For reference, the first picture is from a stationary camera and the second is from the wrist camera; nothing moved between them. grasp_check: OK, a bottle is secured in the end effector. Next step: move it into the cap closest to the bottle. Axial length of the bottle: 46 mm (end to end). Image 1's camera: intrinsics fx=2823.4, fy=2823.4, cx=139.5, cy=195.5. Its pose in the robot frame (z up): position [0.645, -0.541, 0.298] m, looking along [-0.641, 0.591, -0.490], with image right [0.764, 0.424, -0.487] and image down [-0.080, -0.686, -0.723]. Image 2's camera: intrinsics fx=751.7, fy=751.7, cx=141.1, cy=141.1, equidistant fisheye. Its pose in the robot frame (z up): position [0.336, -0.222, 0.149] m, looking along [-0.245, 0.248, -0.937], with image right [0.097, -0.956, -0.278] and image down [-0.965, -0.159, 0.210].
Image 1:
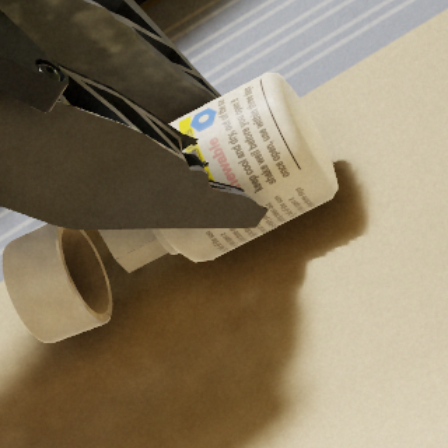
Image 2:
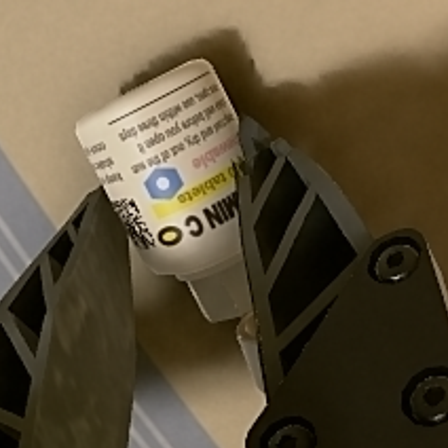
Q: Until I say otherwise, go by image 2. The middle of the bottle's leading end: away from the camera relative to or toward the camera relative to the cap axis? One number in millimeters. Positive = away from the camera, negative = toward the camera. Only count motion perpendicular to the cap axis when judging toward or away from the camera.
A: 1.2
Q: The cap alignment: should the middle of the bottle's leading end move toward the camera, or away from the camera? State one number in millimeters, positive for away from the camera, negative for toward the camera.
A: -1.2
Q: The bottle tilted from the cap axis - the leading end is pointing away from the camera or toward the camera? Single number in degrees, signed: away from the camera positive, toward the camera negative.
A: -1
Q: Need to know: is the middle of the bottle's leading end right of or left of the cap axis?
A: left
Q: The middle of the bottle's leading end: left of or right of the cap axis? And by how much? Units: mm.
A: left, 7.8 mm
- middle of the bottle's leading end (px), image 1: (110, 233)
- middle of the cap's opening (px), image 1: (85, 269)
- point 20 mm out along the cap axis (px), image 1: (172, 233)
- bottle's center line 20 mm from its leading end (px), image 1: (196, 188)
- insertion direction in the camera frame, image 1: [-0.88, 0.37, 0.31]
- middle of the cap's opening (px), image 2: (291, 313)
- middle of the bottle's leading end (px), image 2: (244, 298)
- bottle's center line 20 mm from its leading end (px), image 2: (199, 208)
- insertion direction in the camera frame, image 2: [0.33, 0.94, 0.10]
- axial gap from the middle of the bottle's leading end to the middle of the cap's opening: 5.7 mm
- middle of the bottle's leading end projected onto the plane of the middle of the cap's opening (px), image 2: (253, 323)
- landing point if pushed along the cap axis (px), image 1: (85, 243)
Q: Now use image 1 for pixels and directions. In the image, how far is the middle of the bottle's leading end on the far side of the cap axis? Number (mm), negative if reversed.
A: 6.3
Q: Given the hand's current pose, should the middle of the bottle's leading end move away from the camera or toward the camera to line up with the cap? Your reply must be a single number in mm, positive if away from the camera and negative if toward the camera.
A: -6.3
